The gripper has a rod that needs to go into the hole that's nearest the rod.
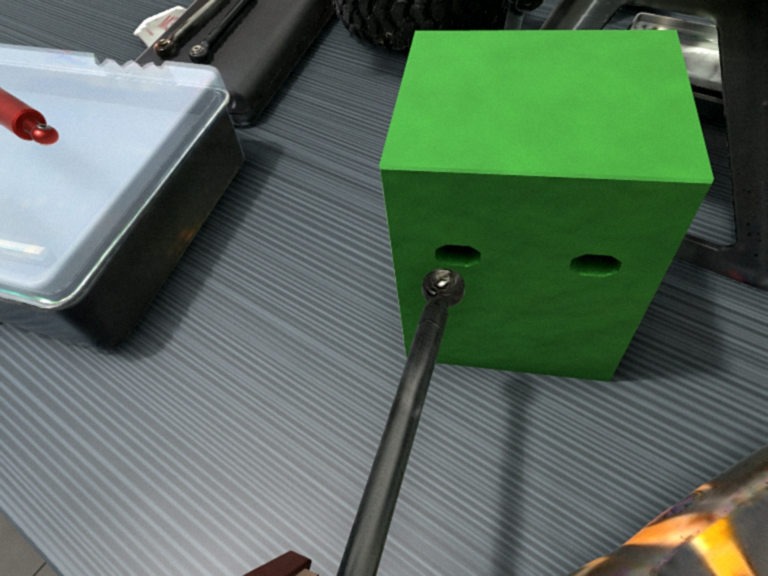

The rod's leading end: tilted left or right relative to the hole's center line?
Right

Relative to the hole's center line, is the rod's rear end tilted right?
No

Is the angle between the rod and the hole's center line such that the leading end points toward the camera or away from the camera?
Away

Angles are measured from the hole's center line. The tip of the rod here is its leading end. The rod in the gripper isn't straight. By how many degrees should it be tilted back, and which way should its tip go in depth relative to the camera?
8°, tip toward the camera

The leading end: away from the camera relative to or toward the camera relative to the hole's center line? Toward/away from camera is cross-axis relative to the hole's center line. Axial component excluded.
Toward

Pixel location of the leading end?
(447, 273)

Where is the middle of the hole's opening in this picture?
(457, 255)

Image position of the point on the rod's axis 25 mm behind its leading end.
(421, 357)

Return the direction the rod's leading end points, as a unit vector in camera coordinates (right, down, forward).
[0.29, -0.69, 0.66]

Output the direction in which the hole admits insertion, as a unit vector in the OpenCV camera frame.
[0.18, -0.80, 0.57]

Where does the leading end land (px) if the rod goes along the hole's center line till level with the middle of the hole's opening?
(450, 252)

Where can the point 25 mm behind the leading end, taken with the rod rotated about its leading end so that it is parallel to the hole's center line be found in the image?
(434, 369)
